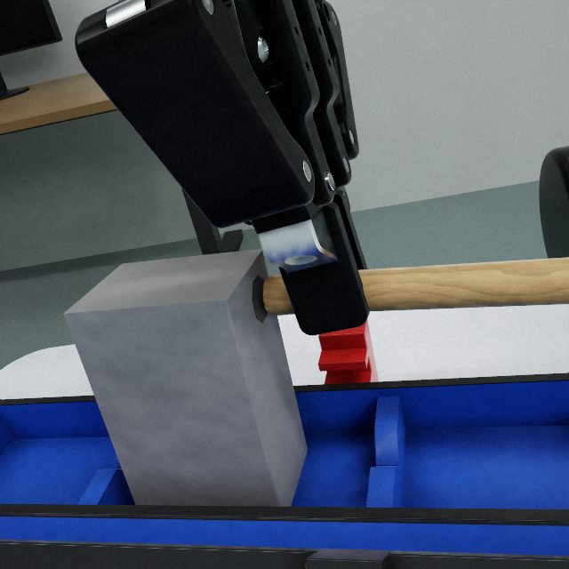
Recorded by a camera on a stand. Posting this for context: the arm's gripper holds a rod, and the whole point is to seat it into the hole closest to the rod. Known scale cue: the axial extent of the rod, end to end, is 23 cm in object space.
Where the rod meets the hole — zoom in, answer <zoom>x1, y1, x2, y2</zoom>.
<zoom>200, 240, 300, 340</zoom>
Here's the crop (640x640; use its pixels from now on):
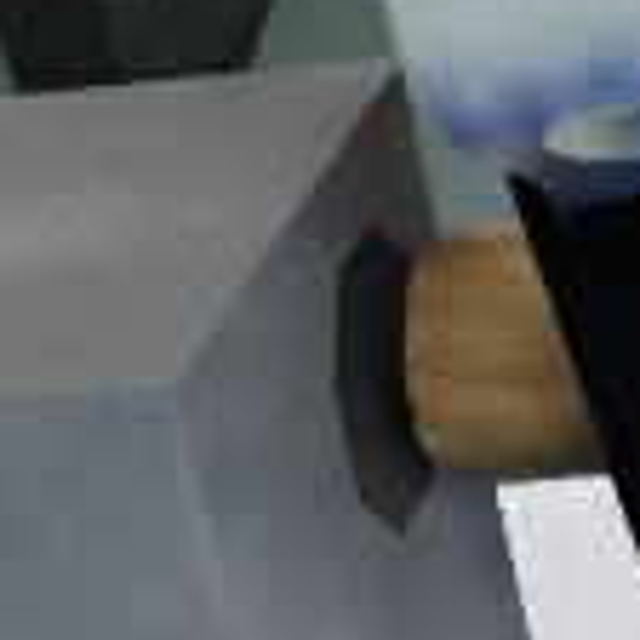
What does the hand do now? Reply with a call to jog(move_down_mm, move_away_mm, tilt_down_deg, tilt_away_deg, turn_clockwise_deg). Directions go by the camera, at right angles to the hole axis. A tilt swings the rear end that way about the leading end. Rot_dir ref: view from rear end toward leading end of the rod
jog(1.0, -5.0, -2, 3, 0)
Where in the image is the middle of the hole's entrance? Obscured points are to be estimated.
[386, 379]
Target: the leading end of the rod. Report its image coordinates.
[440, 355]
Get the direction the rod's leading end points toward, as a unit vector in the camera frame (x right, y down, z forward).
[-0.94, 0.05, 0.33]
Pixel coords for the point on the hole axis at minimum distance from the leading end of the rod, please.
[410, 377]
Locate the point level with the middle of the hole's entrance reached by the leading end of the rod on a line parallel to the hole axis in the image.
[417, 357]
